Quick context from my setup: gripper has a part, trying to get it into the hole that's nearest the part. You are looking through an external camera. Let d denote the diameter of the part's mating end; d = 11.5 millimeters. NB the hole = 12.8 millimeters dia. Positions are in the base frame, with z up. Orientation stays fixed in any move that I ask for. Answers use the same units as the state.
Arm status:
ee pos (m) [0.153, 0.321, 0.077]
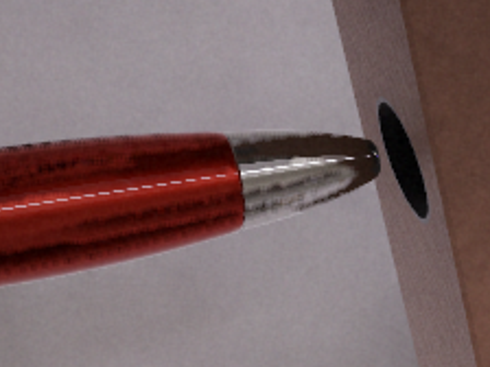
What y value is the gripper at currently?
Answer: 0.321 m
